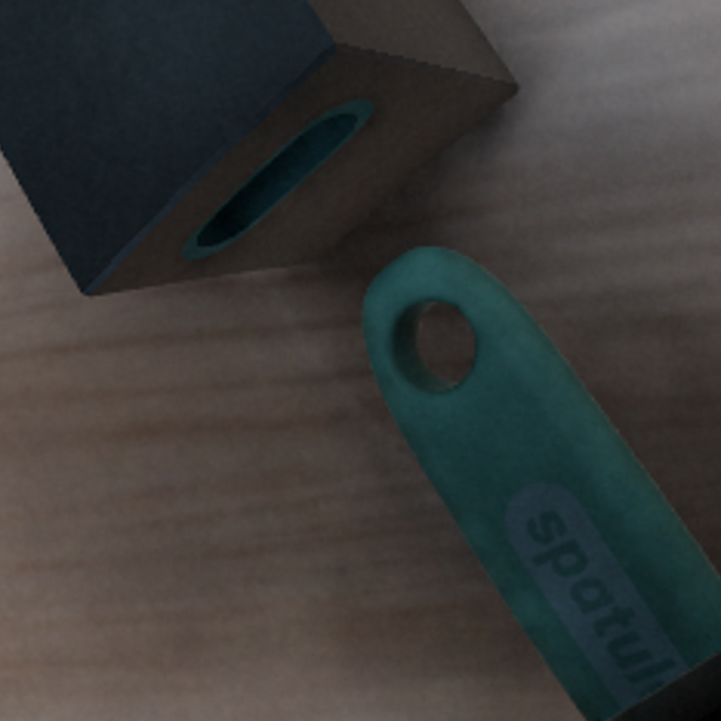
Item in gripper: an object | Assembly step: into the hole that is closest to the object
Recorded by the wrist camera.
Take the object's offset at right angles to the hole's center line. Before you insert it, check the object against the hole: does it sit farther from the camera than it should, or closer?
Farther
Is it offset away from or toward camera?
Away
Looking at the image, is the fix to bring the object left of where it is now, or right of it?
The fix is to bring it left.
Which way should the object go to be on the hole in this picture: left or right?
left
